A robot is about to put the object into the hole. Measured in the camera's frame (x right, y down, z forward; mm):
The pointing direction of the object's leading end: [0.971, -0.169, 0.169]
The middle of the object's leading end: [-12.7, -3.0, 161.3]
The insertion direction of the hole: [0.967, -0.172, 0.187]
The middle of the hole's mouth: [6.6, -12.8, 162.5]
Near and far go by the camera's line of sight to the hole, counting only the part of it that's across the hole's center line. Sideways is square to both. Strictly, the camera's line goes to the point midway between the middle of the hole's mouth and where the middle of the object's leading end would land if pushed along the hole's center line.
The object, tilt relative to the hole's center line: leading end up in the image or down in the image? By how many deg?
0 degrees
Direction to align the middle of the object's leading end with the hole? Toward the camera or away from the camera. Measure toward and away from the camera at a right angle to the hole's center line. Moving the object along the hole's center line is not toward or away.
Toward
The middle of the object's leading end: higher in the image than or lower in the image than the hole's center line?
Lower
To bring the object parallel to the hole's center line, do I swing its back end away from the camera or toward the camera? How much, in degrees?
Toward, 1 degree
